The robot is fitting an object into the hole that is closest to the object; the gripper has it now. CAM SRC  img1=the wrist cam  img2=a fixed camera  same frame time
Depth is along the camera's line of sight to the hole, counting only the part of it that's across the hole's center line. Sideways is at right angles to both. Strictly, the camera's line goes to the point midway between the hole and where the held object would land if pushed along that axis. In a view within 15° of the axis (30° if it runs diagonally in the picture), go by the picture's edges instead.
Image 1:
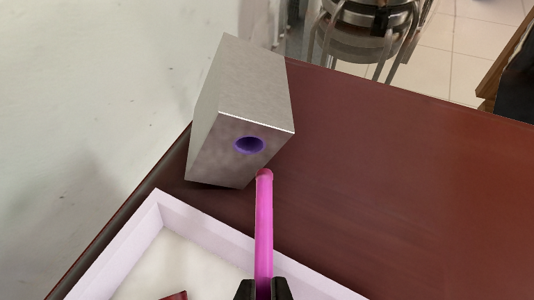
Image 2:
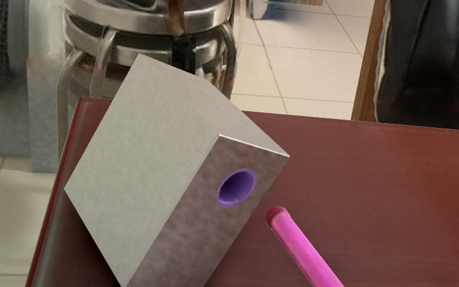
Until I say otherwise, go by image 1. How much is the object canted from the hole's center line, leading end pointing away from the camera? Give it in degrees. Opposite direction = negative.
-4.9
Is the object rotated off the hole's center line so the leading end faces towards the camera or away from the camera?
Towards
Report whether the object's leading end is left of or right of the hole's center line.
Right
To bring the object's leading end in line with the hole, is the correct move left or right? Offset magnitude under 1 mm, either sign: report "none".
Left
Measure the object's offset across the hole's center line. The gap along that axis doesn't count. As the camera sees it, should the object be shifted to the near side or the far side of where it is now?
the near side
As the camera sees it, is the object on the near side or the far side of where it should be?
the far side
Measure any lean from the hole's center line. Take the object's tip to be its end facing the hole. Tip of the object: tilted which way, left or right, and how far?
3.0° to the right
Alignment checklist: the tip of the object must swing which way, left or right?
left
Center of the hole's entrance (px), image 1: (249, 145)
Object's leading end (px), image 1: (264, 171)
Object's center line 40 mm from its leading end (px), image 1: (263, 267)
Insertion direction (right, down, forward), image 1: [-0.05, -0.82, 0.56]
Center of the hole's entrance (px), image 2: (236, 188)
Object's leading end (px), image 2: (273, 212)
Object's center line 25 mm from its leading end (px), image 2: (316, 270)
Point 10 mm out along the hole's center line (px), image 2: (253, 206)
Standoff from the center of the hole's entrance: 13 mm
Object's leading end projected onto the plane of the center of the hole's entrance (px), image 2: (251, 189)
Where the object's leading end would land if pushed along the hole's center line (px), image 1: (263, 147)
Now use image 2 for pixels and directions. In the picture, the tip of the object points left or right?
right
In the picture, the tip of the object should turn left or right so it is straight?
left
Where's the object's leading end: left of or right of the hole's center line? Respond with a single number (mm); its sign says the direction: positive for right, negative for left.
3
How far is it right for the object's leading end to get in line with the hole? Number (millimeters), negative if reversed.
-3
